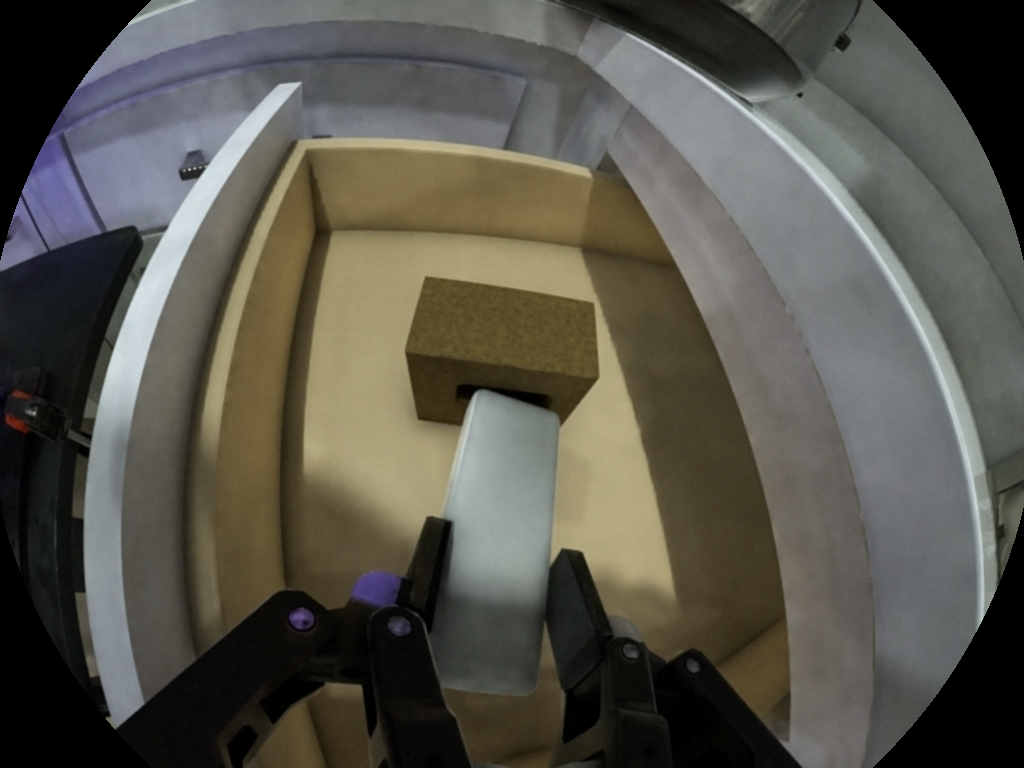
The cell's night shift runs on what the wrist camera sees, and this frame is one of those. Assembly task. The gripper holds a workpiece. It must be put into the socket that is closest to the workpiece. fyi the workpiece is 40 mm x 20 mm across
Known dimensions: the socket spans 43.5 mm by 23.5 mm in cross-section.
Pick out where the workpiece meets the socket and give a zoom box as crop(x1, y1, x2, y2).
crop(250, 228, 790, 768)
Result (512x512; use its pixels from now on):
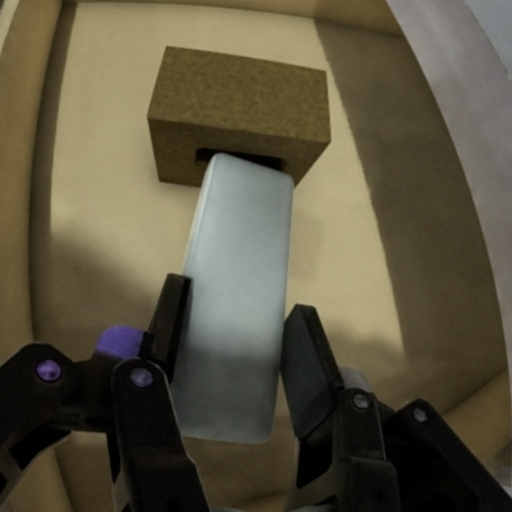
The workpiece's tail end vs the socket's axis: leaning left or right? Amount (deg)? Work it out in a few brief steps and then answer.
Leading end at (250, 171)
50 mm back along its center line: (235, 270)
If it were straight, that would be at (242, 278)
The difference has a component of 8.4 px left
At about 2.46 px/mm, that's 8.4 / 2.46 = 3.4 mm
Its tail end leans asin(3.4 / 50) = 4° that way, so its leading end points right
Final answer: 4° left
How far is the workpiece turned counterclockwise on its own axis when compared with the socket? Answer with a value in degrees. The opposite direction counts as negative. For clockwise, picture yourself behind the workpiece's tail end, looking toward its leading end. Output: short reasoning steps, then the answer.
Across its leading end, its midline runs from (212, 159) to (286, 183)
Matched to the socket, that would run from (211, 163) to (288, 179)
So it's rolled about 9° clockwise
Final answer: -9
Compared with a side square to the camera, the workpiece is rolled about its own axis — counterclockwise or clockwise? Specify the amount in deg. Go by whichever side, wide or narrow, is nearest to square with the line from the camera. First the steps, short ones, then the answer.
Across its leading end, its midline runs from (212, 159) to (286, 183)
Square to the camera, that would run from (211, 165) to (289, 177)
So it's rolled about 15° clockwise
Final answer: 15° clockwise
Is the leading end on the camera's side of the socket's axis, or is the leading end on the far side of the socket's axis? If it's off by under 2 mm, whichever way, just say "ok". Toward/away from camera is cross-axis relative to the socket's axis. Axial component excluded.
ok
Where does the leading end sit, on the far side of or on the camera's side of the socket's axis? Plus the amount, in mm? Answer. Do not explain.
0.3 mm to the camera's side
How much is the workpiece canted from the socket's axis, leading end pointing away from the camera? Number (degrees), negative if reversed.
14
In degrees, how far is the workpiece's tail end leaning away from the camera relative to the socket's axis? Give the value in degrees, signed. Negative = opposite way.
-14
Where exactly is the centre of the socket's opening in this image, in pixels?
(240, 163)
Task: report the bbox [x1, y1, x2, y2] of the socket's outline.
[194, 146, 290, 178]
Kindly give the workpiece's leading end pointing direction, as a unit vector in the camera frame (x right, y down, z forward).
[0.12, -0.73, 0.67]
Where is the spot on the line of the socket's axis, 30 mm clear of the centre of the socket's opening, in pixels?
(234, 224)
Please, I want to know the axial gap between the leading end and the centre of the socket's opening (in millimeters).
3.9
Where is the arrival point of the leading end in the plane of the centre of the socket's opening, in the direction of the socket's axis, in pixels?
(250, 164)
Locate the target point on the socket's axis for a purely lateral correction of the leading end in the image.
(239, 171)
